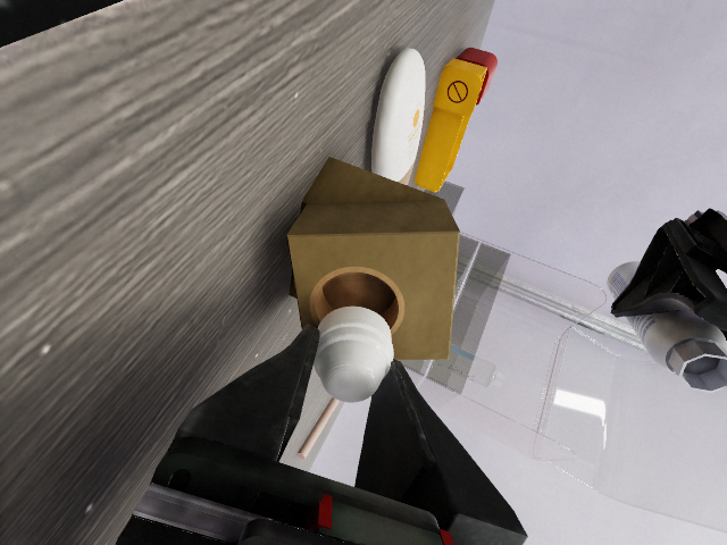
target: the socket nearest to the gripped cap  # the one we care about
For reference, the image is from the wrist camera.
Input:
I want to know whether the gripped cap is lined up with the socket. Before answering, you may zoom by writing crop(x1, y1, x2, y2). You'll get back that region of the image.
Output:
crop(250, 220, 460, 430)
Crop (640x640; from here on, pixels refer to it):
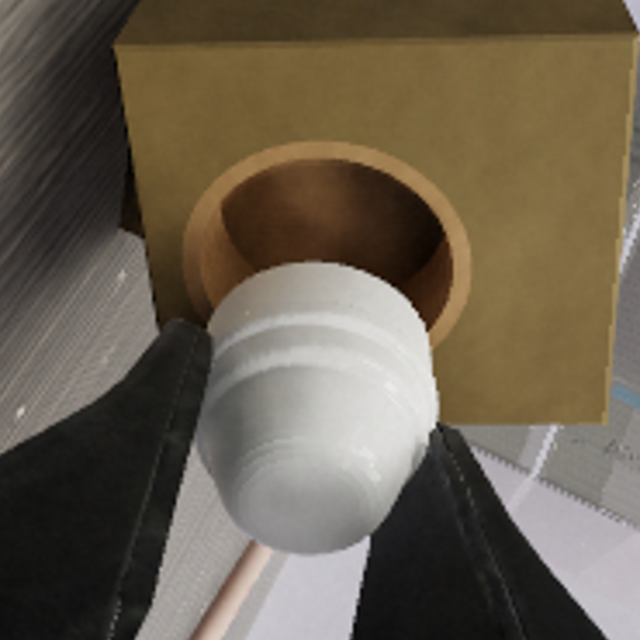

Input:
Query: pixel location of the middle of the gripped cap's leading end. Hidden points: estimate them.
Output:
(317, 354)

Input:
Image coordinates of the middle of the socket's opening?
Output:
(325, 269)

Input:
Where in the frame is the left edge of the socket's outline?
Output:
(199, 253)

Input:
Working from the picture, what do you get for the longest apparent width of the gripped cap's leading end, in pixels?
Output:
225 px

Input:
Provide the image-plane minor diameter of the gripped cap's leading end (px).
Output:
177 px

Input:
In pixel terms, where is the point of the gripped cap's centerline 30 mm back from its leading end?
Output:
(303, 507)

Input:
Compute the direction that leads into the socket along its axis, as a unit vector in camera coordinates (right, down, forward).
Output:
[0.06, -0.47, 0.88]

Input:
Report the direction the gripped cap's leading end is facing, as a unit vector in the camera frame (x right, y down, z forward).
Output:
[0.04, -0.48, 0.88]

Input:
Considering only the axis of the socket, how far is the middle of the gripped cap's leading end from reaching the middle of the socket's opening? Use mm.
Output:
1.7 mm

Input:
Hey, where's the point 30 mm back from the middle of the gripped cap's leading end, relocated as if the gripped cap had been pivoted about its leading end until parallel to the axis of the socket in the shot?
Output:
(297, 504)

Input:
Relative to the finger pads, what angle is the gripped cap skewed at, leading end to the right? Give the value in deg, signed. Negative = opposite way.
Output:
-1

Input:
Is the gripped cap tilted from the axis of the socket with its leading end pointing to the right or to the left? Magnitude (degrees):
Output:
Left, 1 deg

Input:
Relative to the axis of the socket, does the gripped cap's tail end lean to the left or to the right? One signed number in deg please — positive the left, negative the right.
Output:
-1

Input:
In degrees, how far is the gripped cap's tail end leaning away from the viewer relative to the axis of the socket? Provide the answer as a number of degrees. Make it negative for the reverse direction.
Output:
+1

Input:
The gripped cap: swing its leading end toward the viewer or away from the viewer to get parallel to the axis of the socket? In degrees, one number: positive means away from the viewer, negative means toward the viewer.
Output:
+1

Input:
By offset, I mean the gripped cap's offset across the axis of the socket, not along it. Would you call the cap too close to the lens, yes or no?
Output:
No

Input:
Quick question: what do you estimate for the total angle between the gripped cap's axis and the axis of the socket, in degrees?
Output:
1 deg
